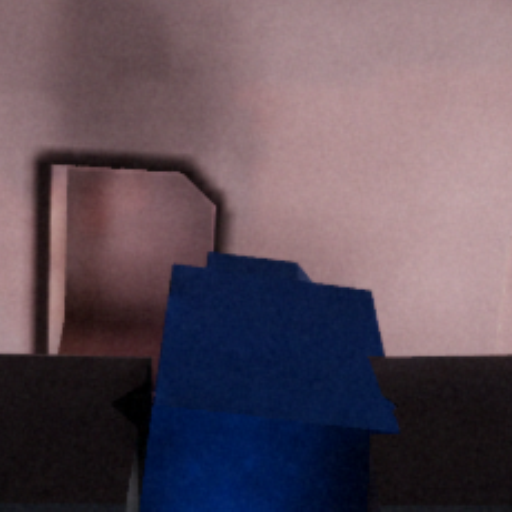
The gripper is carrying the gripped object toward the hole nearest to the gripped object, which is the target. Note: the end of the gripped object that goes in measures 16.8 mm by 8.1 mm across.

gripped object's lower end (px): [251, 382]
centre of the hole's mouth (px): [129, 297]
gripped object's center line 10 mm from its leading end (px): [250, 462]
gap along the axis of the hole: 9.3 mm
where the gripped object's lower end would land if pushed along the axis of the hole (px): [253, 299]
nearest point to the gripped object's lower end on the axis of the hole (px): [117, 381]

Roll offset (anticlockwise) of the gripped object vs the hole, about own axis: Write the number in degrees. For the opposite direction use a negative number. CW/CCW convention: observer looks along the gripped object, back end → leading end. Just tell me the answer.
-4.3

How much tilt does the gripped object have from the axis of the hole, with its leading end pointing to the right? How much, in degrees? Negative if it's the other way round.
0.7

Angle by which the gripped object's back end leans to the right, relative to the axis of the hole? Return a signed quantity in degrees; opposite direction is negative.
-0.7

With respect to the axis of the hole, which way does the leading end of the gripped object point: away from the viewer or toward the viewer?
away
